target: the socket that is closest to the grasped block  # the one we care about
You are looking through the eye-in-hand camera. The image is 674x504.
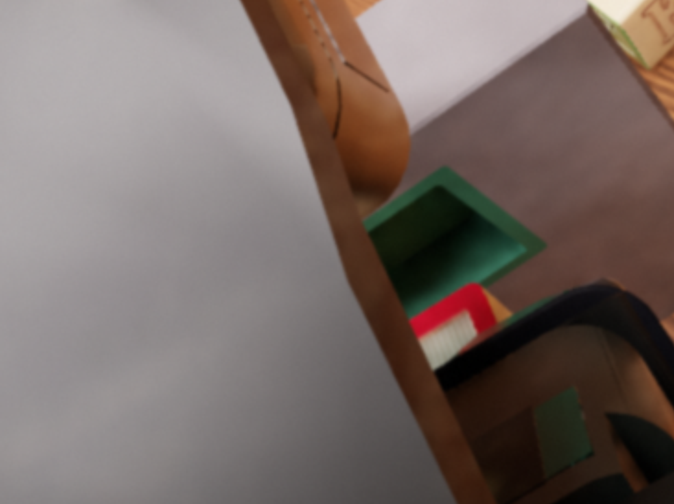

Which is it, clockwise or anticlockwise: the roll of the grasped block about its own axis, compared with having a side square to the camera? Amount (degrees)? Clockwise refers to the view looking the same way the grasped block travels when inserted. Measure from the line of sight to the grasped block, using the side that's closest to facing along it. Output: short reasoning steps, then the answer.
Across its leading end, its midline runs from [371, 396] to [512, 309]
Square to the camera, that would run from [362, 387] to [518, 319]
So it's rolled about 17° anticlockwise
Answer: 17 deg anticlockwise
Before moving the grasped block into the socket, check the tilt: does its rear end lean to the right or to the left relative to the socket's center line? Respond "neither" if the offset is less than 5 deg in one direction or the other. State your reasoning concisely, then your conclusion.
Leading end at [441, 353]
10 mm back along its center line: [461, 407]
If it were straight, that would be at [462, 408]
The difference has a component of 0.6 px to the left
At about 6.08 px/mm, that's 0.6 / 6.08 = 0.1 mm
Its rear end leans asin(0.1 / 10) = 1° that way, so its leading end points to the right
Answer: neither
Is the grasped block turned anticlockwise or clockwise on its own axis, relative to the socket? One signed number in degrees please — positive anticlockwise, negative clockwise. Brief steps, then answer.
Across its leading end, its midline runs from [371, 396] to [512, 309]
Matched to the socket, that would run from [374, 398] to [509, 307]
So it's rolled about 4° clockwise
Answer: -4
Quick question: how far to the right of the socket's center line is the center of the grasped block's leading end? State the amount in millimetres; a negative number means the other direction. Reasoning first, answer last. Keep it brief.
Leading end at [441, 353], socket at [409, 271]
Gap along the axis ≈ 15.2 mm
Pushed straight in, it lands at [412, 278]
Its miss has a component of 1.0 px to the right
Scale that way ≈ 5.45 px/mm
Offset = 1.0 / 5.45 = 0.2 mm
Answer: 0.2
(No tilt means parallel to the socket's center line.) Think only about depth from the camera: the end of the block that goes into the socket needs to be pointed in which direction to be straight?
Toward the camera
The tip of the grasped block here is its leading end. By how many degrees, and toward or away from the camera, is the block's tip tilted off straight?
3 degrees, away from the camera.
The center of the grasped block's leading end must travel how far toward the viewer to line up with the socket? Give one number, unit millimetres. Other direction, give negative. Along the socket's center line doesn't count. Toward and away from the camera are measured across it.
2.7
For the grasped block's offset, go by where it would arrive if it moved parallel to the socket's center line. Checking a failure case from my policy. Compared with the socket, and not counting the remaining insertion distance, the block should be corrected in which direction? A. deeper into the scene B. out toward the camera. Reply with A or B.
B
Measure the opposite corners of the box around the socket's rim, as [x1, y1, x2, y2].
[274, 183, 528, 345]
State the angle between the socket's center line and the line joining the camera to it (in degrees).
61
